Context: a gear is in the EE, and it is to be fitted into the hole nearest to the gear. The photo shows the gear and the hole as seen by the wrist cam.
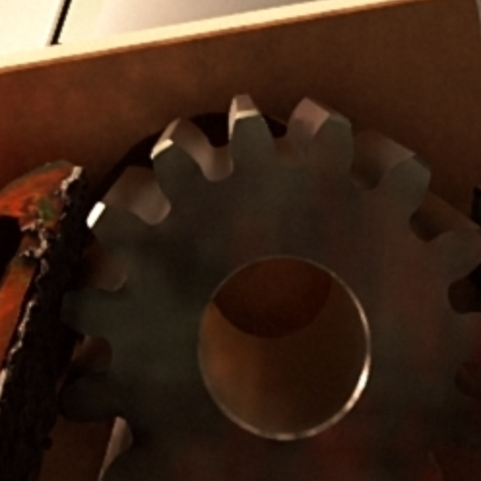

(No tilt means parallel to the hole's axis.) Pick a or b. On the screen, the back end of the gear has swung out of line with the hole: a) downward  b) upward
b
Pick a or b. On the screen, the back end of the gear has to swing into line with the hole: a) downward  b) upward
a
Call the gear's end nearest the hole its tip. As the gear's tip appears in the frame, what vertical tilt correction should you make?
Tip tilted up
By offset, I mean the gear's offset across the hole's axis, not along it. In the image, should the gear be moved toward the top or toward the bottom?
Bottom
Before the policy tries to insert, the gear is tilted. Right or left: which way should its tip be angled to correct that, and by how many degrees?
Left, 14 degrees
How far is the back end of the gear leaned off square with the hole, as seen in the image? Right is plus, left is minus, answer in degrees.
-14°
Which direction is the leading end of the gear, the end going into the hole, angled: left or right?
right
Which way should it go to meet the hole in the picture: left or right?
Left
